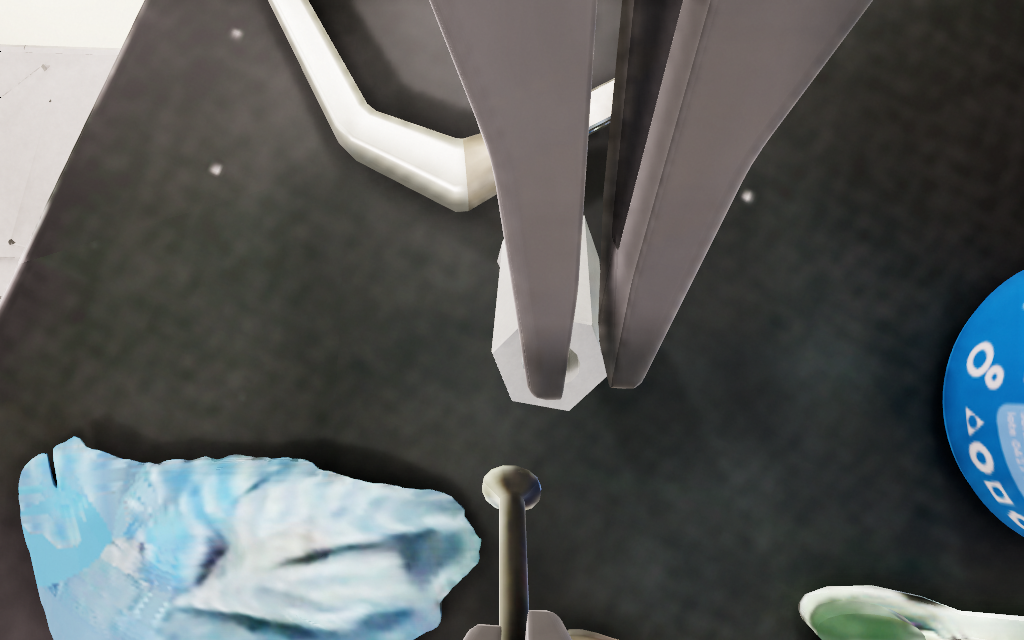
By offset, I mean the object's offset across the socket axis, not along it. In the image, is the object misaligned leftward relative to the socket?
Yes
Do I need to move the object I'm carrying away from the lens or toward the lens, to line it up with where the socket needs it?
I need to move it toward the lens.
